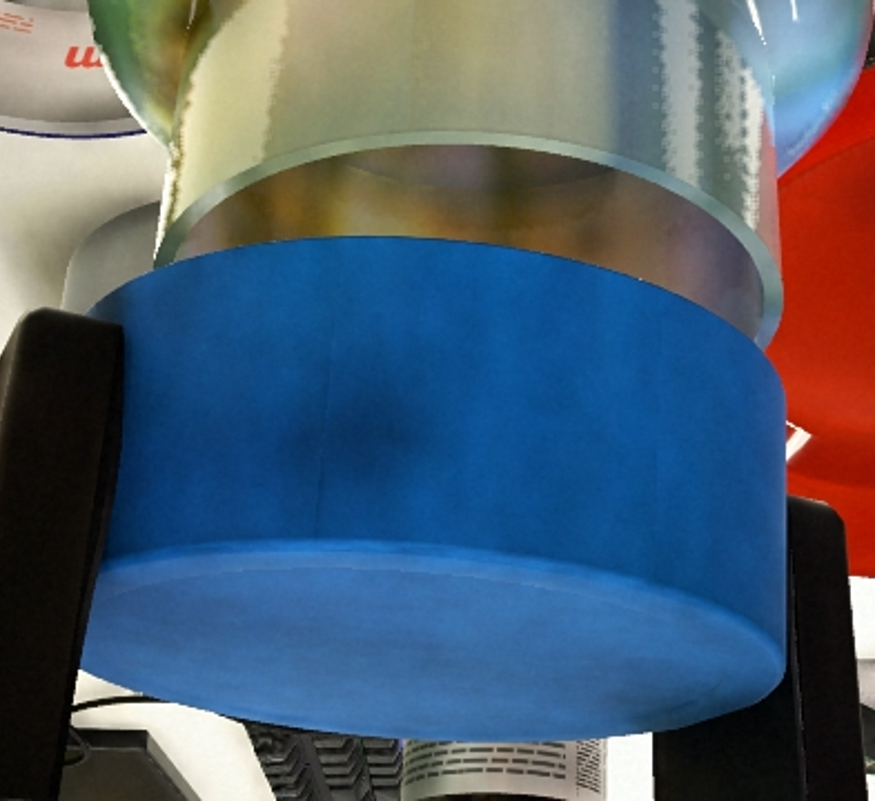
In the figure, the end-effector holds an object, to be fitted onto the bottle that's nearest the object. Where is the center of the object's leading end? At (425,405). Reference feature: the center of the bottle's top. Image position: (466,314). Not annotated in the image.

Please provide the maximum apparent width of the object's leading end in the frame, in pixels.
720 px
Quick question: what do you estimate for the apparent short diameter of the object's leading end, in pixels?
284 px
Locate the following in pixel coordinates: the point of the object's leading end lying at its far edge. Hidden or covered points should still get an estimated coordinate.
(423,519)
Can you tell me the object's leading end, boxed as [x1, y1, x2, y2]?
[67, 234, 785, 521]
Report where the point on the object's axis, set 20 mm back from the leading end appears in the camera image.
(408,636)
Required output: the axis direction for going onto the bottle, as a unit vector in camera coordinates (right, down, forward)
[0.04, -0.90, 0.44]
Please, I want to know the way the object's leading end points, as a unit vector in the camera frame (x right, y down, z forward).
[0.06, -0.92, 0.39]
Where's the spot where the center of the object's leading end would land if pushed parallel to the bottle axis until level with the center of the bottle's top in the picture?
(429,335)
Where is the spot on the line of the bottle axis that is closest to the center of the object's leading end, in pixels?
(463,384)
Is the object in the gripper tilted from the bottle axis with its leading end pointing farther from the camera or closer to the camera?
Closer
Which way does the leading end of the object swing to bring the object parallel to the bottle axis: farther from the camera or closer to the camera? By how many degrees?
Farther, 3°
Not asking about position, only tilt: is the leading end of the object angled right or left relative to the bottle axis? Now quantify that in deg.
Right, 1°
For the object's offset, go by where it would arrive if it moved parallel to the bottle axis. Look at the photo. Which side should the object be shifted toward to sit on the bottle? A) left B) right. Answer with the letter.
B
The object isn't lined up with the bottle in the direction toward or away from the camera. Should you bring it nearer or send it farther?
Nearer
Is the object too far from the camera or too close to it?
Too far from the camera, by 4.1 mm.
